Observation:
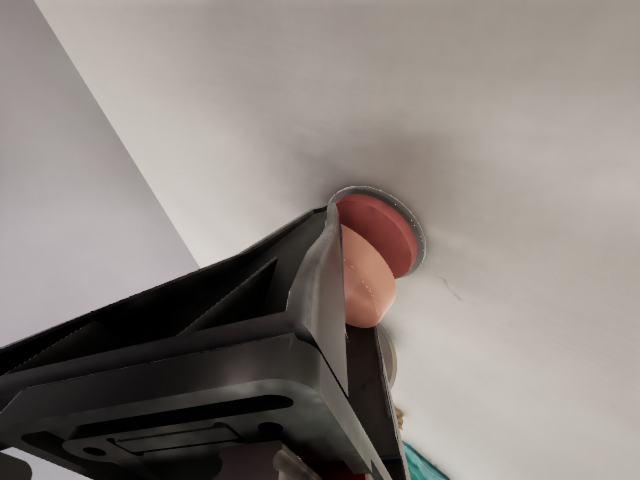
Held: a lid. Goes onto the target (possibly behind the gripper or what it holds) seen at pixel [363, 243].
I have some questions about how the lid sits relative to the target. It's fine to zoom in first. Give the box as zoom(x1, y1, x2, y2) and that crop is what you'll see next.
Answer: zoom(300, 140, 520, 360)
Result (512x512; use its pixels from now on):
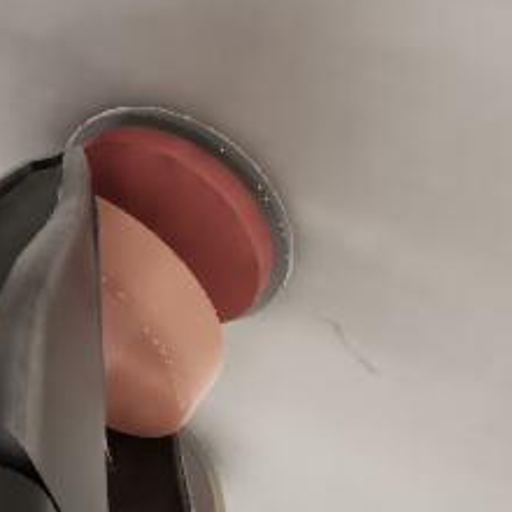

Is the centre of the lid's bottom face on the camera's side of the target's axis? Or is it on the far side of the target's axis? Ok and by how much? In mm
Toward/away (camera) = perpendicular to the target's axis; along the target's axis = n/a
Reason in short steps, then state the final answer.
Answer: Leading end at x=101, y=294, target at x=148, y=241
Gap along the axis ≈ 13.2 mm
Pushed straight on, it lands at x=135, y=255
Its miss has a component of 19.7 px away from the camera
Scale that way ≈ 2.76 px/mm
Offset = 19.7 / 2.76 = 7.1 mm
So: Far side, 7.1 mm

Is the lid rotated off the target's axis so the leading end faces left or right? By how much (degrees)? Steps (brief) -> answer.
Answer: Leading end at x=101, y=294
10 mm back along its center line: x=72, y=327
If it were straight, that would be at x=72, y=327
The difference has a component of 0.6 px left
At about 5.04 px/mm, that's 0.6 / 5.04 = 0.1 mm
Its back end leans asin(0.1 / 10) = 1° that way, so its leading end points right
So: Right, 1 degree

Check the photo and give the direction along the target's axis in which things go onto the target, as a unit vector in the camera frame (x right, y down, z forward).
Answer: [0.61, -0.60, 0.52]
